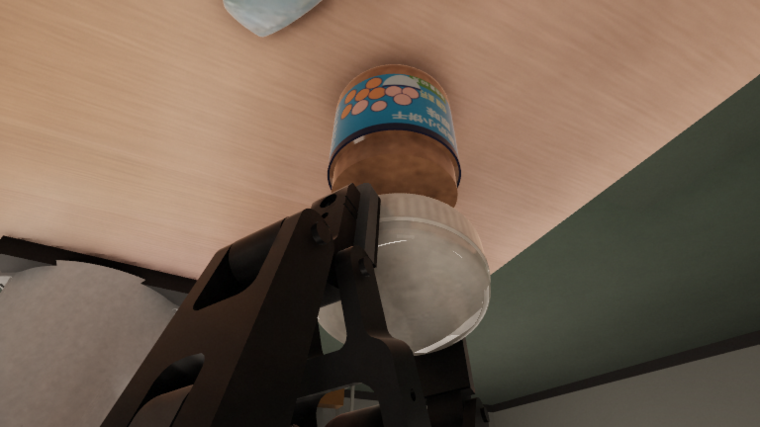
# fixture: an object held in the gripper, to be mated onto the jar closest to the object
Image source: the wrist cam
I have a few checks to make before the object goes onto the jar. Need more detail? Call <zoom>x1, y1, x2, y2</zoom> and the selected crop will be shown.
<zoom>150, 60, 510, 420</zoom>
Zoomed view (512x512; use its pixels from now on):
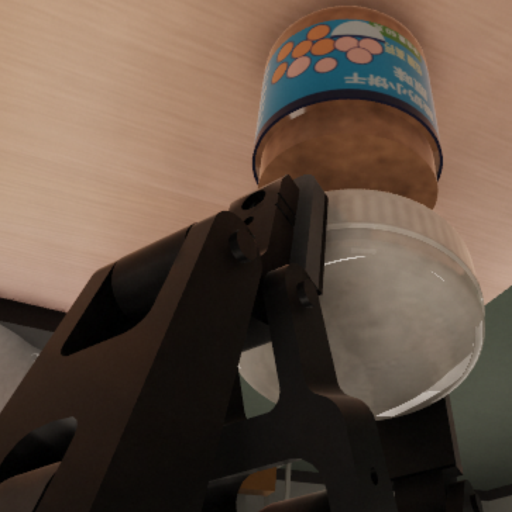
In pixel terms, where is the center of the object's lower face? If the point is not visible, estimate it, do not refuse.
(352, 287)
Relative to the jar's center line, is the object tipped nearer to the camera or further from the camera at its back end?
Nearer
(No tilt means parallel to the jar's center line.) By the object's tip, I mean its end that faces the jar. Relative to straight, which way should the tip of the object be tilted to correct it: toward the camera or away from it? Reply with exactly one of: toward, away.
toward
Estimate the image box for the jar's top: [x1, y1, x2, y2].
[257, 133, 438, 249]
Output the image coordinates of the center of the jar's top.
(347, 199)
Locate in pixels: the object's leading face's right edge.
(472, 285)
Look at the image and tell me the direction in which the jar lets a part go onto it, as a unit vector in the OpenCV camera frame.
[0.01, -0.79, 0.61]
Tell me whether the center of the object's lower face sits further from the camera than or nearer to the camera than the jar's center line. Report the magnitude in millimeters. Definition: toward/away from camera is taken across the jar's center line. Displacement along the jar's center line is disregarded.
4.4 mm nearer
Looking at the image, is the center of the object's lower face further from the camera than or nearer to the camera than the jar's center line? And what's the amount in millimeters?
4.4 mm nearer
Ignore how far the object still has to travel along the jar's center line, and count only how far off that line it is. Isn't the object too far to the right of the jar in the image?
Yes
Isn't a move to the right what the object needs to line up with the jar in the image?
No
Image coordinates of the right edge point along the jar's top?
(438, 197)
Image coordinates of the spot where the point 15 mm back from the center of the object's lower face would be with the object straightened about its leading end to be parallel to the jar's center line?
(353, 334)
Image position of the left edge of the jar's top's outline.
(257, 201)
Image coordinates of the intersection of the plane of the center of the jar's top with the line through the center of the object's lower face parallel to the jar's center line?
(350, 190)
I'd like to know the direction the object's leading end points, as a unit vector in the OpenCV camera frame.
[0.02, -0.59, 0.81]
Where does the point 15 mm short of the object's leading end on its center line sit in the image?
(353, 325)
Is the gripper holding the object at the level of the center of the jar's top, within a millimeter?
No
